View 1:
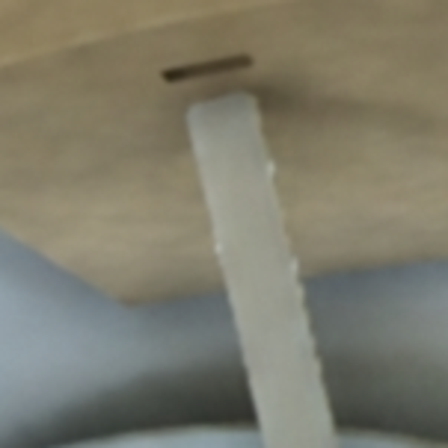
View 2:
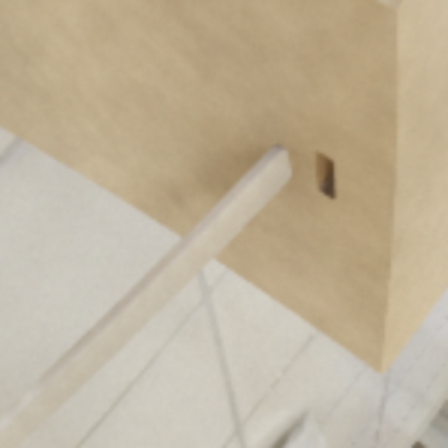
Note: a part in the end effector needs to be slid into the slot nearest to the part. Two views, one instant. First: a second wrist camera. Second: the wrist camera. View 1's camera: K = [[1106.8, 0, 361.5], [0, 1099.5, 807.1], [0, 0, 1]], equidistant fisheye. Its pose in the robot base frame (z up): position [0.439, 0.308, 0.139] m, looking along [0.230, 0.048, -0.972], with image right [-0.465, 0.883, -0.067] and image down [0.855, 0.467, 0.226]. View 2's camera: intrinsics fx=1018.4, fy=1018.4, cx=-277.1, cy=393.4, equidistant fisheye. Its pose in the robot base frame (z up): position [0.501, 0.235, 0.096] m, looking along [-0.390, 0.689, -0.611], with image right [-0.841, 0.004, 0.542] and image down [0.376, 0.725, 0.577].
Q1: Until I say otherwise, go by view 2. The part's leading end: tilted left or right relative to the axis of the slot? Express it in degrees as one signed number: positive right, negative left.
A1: 4
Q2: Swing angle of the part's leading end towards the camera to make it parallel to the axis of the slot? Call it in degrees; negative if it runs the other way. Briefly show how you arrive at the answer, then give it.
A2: If it were straight, the part would be seen about 63° from end-on
It's seen about 70° from end-on
Its back end leans 70 - 63 = 7° away from the camera, so its leading end points towards the camera
Answer: -7
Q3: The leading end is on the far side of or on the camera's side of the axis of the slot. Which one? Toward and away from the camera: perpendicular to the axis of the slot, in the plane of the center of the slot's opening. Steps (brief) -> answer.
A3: View 2: leading end at (284, 158), slot at (325, 175)
View 1: leading end at (219, 100), slot at (207, 68)
Let g be the gap along the axis, d the offset away from view 2's camera, and s the offset to the right in view 2
s ≈ -4.1 mm
In view 2 it looks 1.4 mm out along the axis: 0.88 g + 0.47 d + 0.01 s = 1.4
In view 1 it looks 0.6 mm across the axis (right is positive): 0.97 d + 0.23 s = 0.6
Solving: g = 0.8 mm, d = 1.6 mm
Answer: Far side
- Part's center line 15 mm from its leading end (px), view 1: (261, 282)
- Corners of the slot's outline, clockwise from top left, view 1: (159, 71), (249, 53), (255, 65), (167, 83)
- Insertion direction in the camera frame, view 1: [-0.11, -0.97, -0.22]
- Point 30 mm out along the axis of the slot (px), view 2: (129, 407)
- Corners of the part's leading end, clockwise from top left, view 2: (276, 139), (285, 146), (293, 177), (283, 170)
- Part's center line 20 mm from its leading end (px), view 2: (145, 300)
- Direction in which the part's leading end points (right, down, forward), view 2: [0.70, -0.68, -0.21]
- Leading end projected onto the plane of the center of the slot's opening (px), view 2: (289, 153)
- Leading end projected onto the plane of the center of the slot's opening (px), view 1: (218, 91)
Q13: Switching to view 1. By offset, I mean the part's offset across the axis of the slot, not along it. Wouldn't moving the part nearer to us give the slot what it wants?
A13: Yes
